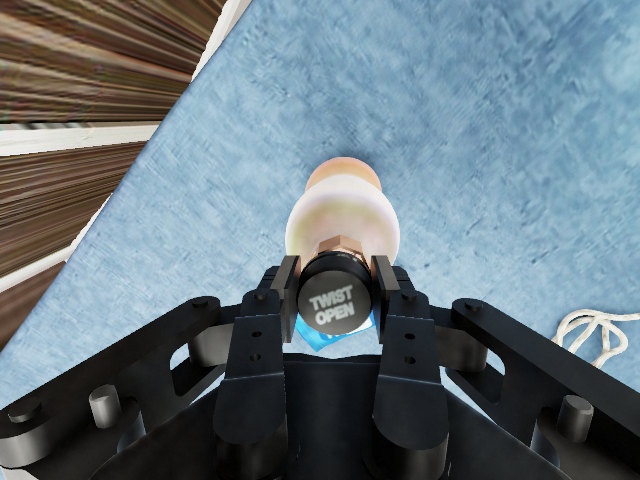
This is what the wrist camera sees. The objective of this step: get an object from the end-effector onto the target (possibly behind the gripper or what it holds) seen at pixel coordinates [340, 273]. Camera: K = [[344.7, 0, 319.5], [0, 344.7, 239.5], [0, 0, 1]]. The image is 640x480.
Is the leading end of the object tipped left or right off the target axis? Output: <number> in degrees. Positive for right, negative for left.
0.2

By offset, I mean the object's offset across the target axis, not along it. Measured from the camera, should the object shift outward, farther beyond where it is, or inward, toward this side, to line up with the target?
Inward

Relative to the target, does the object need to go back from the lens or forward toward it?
Forward toward the lens, 5 mm.

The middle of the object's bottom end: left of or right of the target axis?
Left

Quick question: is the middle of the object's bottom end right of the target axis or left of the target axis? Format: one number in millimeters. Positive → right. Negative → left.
-2
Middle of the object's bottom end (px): (335, 285)
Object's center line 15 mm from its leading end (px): (335, 301)
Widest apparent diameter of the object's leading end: 74 px
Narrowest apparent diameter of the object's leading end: 66 px
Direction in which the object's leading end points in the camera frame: [0.06, -0.32, 0.95]
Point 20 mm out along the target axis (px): (340, 295)
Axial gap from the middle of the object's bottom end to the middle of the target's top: 2 mm
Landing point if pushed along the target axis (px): (335, 283)
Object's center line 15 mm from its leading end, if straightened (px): (335, 302)
